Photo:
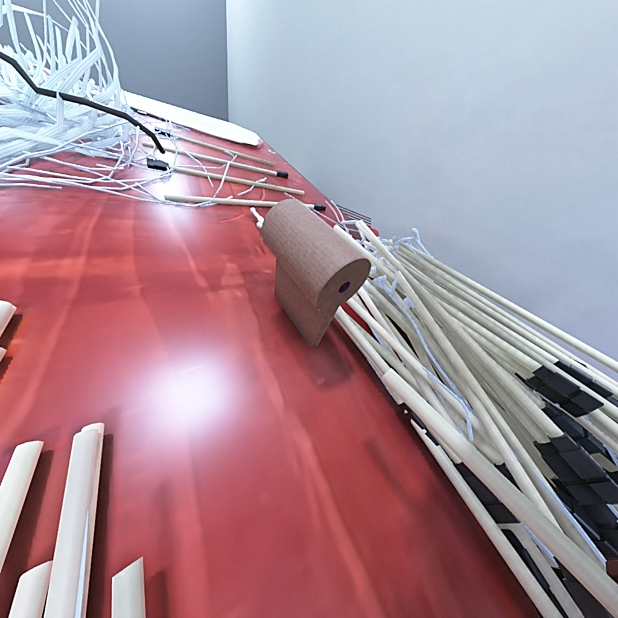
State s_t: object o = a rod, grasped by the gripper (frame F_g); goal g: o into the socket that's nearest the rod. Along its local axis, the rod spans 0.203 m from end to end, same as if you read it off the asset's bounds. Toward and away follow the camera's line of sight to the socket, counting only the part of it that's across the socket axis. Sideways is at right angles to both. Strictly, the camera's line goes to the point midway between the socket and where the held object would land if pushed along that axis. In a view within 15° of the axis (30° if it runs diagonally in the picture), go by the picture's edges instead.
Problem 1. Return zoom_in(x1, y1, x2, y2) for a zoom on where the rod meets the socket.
zoom_in(240, 240, 470, 470)
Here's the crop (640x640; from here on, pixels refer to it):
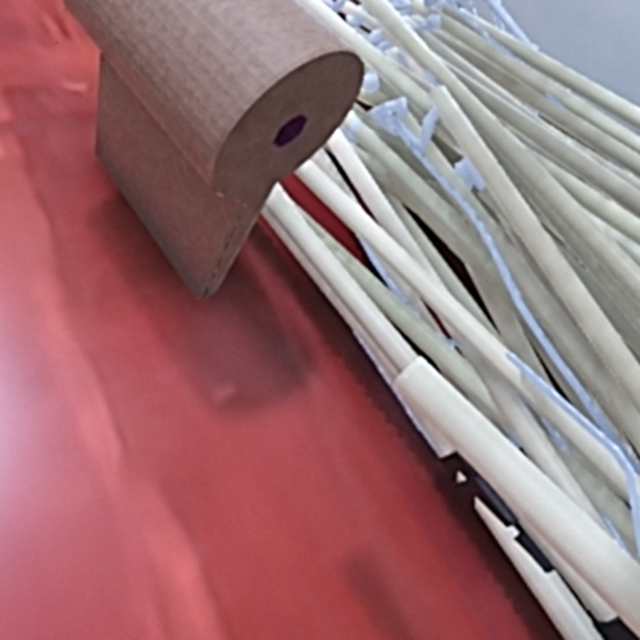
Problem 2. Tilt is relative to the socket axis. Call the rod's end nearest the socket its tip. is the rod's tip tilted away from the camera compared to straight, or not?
yes
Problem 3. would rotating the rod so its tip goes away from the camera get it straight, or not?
no
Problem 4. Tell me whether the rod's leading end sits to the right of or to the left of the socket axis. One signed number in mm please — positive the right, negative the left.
-10.2
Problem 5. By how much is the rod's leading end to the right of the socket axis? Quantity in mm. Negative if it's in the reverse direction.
-10.2
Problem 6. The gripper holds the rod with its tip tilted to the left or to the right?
The tip is tilted to the left.
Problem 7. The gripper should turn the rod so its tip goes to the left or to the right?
So the tip goes to the right.
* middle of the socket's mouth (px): (290,131)
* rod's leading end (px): (406,370)
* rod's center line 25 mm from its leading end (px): (605,567)
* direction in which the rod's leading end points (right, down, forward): [-0.59, -0.62, 0.52]
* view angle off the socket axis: 65.7 degrees
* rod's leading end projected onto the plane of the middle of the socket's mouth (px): (240,176)
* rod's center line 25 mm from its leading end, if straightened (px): (582,575)
